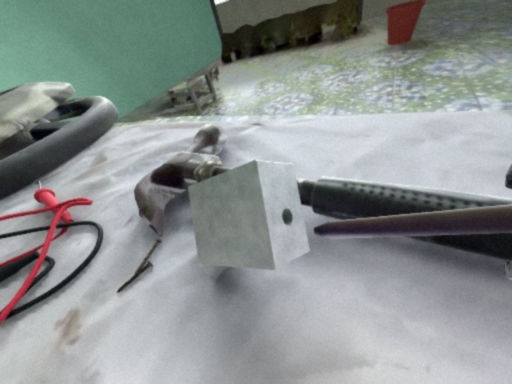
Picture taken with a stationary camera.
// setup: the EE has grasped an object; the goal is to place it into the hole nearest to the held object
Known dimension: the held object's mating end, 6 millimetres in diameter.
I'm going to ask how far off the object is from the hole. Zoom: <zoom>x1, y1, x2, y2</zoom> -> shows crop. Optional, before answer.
<zoom>250, 140, 440, 330</zoom>
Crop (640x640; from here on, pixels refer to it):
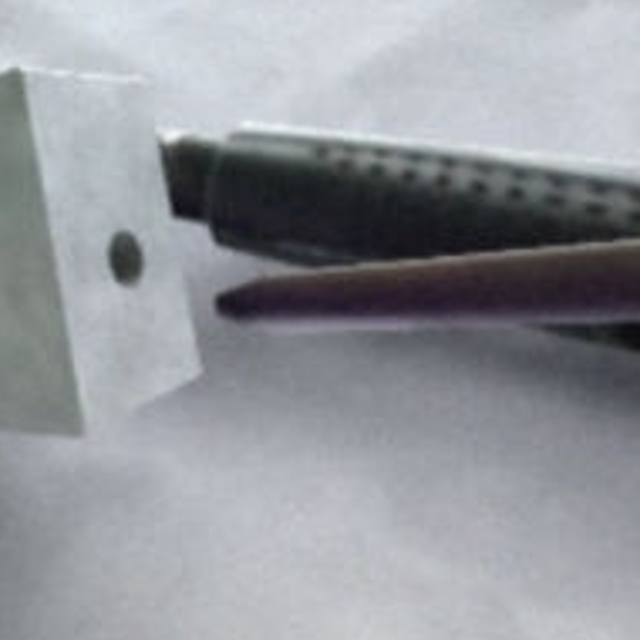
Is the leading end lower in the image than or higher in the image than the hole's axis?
Lower
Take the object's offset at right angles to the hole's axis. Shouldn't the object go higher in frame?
Yes
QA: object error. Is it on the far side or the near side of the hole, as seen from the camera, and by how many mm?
Far side, 4.1 mm
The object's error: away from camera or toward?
Away from the camera.
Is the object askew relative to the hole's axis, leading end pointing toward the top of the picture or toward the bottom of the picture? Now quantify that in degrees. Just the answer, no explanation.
0°
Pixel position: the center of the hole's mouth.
(126, 259)
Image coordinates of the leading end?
(221, 306)
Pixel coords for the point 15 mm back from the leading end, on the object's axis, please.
(366, 297)
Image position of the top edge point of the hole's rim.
(122, 229)
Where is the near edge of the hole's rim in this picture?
(108, 260)
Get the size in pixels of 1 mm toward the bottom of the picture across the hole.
8.9
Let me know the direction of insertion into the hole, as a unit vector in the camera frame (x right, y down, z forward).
[-0.72, 0.19, 0.67]
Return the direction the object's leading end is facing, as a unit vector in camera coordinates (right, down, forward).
[-0.72, 0.18, 0.67]
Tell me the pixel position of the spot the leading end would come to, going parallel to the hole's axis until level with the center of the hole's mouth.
(153, 311)
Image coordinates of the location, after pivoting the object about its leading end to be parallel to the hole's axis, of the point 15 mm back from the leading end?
(366, 296)
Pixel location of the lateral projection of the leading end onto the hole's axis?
(194, 250)
